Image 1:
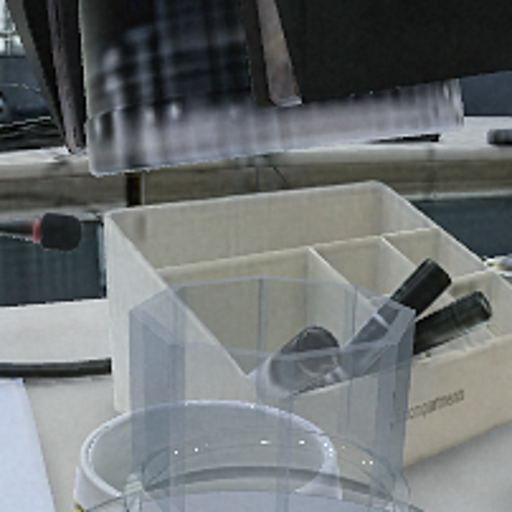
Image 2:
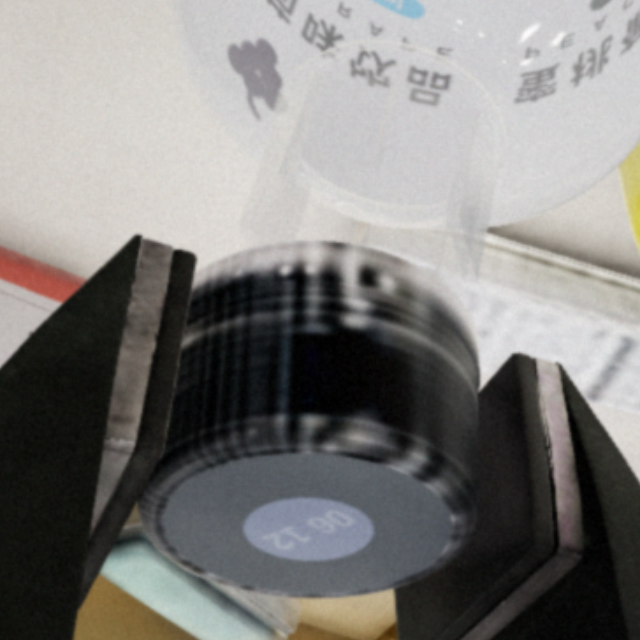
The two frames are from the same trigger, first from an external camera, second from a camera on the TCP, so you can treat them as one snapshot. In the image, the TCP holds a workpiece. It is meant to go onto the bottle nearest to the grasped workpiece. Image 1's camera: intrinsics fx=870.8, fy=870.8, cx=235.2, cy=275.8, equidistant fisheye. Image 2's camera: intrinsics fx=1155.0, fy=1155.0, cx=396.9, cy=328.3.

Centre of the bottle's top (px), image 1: [275, 309]
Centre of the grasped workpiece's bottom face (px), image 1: [278, 151]
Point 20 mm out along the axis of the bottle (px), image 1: [278, 88]
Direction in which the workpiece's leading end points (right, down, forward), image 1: [0.13, 0.98, 0.13]
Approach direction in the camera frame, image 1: [-0.01, 0.97, 0.25]
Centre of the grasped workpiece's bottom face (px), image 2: [316, 347]
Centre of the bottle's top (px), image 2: [356, 255]
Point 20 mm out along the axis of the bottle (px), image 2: [316, 403]
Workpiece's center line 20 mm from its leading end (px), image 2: [308, 527]
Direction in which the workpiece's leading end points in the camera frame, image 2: [-0.01, -0.78, 0.62]
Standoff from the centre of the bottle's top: 15 mm
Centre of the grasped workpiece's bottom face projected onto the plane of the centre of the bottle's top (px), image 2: [346, 242]
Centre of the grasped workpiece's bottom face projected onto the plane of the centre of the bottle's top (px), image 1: [275, 316]

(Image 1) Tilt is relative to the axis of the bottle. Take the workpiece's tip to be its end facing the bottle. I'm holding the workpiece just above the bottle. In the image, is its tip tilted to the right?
Yes

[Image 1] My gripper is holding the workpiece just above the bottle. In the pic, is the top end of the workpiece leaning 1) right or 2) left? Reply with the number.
2

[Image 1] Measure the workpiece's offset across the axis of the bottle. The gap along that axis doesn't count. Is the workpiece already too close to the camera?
Yes

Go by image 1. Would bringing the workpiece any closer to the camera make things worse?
Yes

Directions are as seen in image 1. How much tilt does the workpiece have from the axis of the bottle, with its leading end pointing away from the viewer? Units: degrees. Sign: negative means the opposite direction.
-7

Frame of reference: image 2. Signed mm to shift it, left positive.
-1 mm

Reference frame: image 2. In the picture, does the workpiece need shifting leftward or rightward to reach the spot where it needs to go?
It needs shifting rightward.
